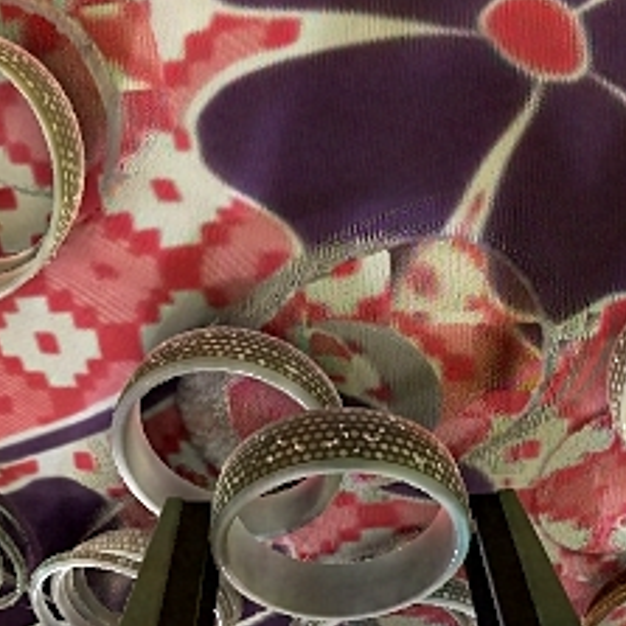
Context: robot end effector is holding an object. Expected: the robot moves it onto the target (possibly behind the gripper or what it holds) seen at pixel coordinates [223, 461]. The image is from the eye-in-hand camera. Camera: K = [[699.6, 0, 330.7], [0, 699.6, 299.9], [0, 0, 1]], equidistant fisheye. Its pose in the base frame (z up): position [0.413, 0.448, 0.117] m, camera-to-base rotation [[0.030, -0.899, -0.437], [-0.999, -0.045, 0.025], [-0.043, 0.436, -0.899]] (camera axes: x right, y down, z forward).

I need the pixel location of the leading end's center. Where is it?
[338, 497]
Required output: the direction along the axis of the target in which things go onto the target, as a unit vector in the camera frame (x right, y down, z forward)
[0.04, -0.44, 0.90]
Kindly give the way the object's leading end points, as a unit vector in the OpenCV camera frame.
[-0.02, -0.52, 0.85]
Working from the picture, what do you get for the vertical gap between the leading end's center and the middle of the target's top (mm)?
5.6
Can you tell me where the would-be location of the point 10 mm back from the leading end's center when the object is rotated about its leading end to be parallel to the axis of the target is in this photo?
[337, 523]
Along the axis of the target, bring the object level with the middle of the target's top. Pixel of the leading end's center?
[339, 483]
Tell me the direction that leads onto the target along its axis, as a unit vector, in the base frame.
[0.00, 0.00, -1.00]
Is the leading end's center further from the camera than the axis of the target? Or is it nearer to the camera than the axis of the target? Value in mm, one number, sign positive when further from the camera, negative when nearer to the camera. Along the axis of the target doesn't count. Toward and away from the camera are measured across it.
1.4
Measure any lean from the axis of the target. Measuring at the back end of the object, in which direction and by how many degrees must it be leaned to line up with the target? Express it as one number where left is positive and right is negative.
+4.6°
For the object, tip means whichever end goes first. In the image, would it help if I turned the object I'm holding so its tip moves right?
Yes
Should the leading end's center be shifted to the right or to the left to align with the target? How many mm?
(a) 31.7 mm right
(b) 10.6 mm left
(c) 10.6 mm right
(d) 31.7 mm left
d
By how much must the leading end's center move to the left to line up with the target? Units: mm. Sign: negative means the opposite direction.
31.7
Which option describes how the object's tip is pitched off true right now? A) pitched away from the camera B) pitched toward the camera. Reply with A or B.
B
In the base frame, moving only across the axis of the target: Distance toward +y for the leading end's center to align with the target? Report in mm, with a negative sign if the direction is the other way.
31.3
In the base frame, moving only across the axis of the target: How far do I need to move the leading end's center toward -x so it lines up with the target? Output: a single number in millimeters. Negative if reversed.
-5.4
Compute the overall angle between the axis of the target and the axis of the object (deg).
6.8
